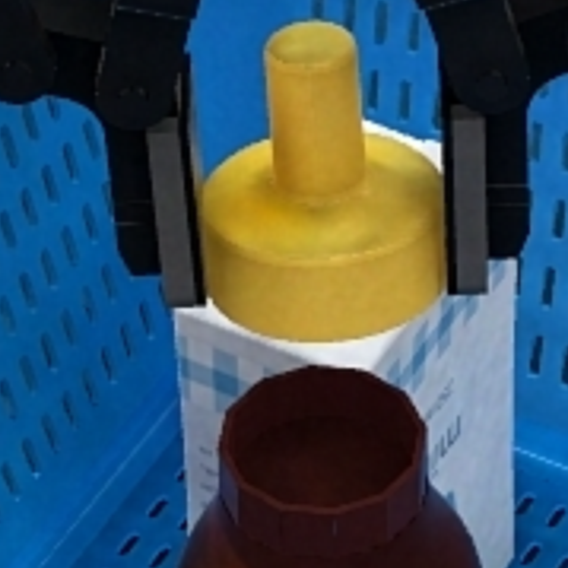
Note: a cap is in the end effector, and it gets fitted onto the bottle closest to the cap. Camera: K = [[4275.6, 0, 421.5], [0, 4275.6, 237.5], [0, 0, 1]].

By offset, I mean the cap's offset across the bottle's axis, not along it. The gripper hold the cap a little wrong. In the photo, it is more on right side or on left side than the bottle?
Right side
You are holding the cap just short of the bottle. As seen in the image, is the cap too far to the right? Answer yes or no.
Yes
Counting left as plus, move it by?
1.7 mm
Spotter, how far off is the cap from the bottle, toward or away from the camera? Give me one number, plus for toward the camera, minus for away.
-17.9 mm
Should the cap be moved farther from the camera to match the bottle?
No
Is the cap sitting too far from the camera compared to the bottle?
Yes
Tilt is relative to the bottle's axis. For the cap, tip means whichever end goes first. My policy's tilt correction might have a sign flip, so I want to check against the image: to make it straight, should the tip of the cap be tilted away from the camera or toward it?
The tip should be tilted away from the camera.
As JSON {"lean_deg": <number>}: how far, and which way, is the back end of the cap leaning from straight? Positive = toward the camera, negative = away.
{"lean_deg": -10}
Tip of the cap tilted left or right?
Right
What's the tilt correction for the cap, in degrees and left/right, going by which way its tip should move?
2° left
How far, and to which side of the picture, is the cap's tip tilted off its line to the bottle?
2° to the right
